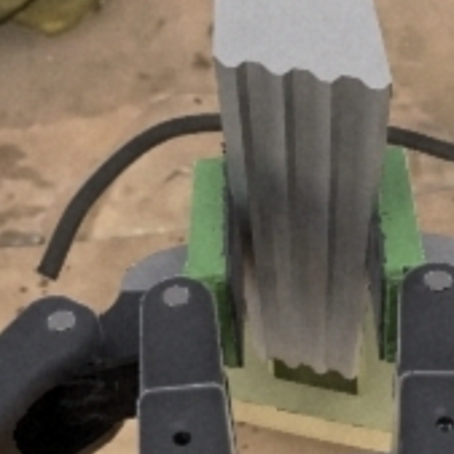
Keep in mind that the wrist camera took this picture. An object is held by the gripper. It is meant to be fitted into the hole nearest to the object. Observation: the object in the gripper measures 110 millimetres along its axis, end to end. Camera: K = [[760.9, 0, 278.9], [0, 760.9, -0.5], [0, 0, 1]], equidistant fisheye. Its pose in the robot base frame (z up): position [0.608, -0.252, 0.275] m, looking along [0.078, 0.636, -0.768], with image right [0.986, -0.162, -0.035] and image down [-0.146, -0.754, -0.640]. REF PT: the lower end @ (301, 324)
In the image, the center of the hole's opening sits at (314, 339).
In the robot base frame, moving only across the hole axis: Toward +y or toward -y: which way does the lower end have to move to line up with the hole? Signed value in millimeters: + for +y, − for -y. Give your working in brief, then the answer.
Move to the right ≈ 3.7 mm, along [0.99, -0.16, 0.00]
Move toward the bottom of the picture ≈ 0.3 mm, along [-0.16, -0.99, 0.00]
y: 3.7 × -0.16 + 0.3 × -0.99 = -0.9 mm
So: -0.9
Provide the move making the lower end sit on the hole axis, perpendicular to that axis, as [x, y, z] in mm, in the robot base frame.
[3.6, -0.9, 0.0]
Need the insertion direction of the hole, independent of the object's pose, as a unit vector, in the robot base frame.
[0.00, 0.00, -1.00]
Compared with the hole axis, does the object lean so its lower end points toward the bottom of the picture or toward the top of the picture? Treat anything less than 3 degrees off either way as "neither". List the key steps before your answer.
Lower end at (301, 324)
50 mm back along its center line: (298, 223)
If it were straight, that would be at (299, 264)
The difference has a component of 42.0 px toward the top of the picture
At about 4.18 px/mm, that's 42.0 / 4.18 = 10.0 mm
Its rear end leans asin(10.0 / 50) = 12° that way, so its lower end points toward the bottom of the picture
So: Down
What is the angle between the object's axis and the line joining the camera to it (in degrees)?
27 degrees
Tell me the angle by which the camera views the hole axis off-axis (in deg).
14 degrees
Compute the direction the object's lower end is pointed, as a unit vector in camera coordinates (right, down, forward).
[0.03, 0.78, 0.62]
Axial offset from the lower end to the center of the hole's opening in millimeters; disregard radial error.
Unclear from nearly end-on: about 2 to 26 mm. A side view would help.
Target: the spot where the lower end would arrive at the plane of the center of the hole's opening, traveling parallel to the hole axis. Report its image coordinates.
(301, 338)
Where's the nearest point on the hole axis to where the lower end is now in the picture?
(314, 325)
